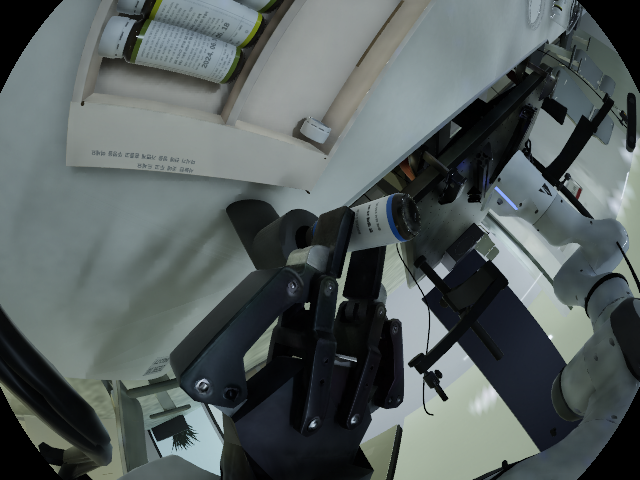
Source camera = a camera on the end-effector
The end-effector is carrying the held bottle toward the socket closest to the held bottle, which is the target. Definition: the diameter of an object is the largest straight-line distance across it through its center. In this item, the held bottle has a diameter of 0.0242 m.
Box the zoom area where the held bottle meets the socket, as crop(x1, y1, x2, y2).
crop(230, 140, 440, 350)
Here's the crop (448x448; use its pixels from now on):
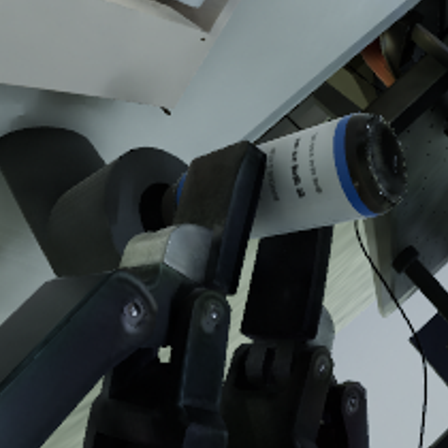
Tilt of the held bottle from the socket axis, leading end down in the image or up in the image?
Up
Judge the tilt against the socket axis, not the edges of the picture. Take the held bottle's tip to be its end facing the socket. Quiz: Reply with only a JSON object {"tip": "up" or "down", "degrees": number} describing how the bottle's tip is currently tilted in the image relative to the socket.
{"tip": "up", "degrees": 7.2}
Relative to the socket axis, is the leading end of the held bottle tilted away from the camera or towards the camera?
Away
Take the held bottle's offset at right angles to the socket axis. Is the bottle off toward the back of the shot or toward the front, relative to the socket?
Toward the front
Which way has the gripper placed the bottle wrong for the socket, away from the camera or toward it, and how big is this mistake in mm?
Toward the camera, 1.9 mm.
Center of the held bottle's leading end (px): [184, 211]
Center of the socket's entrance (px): [169, 218]
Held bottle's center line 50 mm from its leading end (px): [316, 177]
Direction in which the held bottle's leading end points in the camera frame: [-0.66, 0.17, 0.73]
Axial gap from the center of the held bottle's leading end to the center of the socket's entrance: 8.5 mm
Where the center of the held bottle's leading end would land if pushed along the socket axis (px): [166, 220]
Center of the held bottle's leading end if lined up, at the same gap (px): [187, 210]
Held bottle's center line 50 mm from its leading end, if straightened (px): [318, 148]
